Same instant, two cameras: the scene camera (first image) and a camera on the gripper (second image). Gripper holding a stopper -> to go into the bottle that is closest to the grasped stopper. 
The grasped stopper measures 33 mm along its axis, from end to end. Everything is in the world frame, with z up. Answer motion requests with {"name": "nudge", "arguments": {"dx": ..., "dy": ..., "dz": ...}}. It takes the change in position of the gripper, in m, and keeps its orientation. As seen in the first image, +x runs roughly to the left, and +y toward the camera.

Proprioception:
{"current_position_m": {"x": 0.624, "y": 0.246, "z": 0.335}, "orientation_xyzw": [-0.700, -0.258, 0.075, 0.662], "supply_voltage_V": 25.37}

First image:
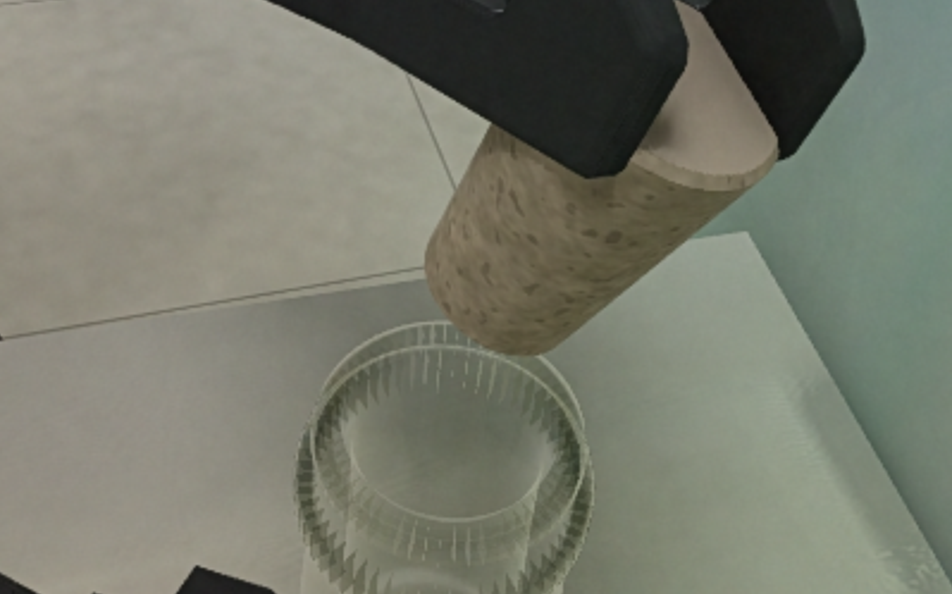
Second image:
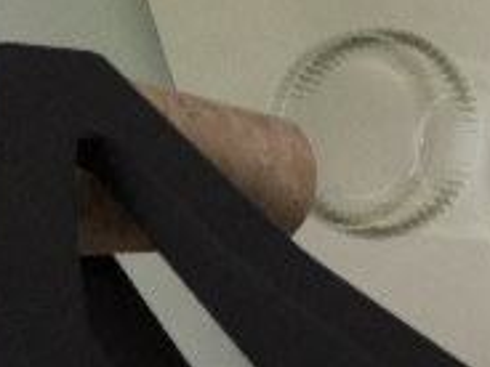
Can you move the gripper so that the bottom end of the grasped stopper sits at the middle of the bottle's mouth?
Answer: {"name": "nudge", "arguments": {"dx": 0.003, "dy": 0.008, "dz": -0.012}}
